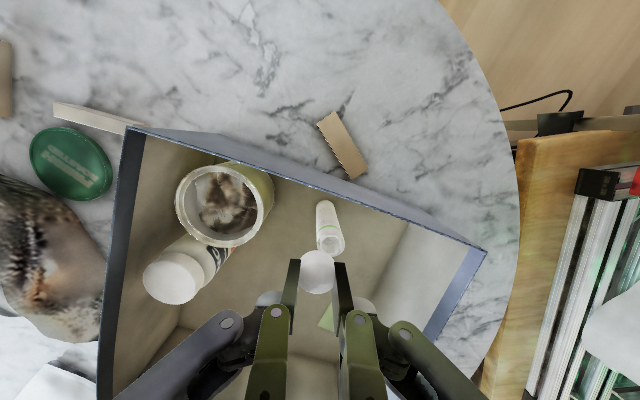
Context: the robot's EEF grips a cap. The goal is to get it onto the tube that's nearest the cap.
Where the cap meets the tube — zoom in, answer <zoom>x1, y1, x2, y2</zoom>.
<zoom>260, 210, 360, 310</zoom>
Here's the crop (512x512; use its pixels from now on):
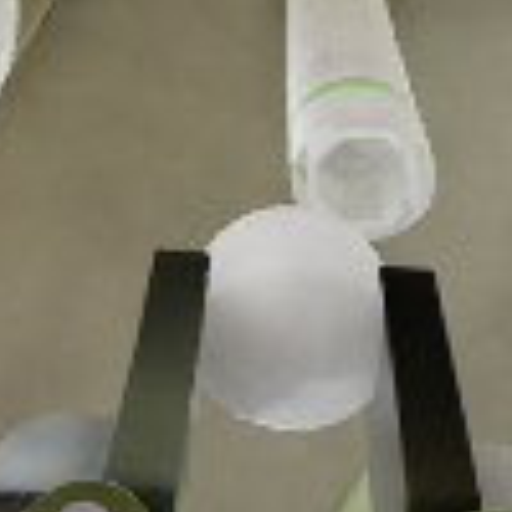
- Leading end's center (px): (290,285)
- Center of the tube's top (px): (363,180)
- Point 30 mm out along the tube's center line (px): (379,291)
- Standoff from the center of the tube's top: 32.2 mm
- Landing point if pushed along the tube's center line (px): (290,166)
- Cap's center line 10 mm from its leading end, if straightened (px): (290,334)

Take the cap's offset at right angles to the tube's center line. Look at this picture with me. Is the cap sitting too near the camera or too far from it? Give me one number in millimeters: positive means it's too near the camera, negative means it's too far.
+3.5 mm

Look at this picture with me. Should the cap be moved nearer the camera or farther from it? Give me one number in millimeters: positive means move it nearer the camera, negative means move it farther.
-3.5 mm

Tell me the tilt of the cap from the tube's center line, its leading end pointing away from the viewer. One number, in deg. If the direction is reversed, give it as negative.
+0.6
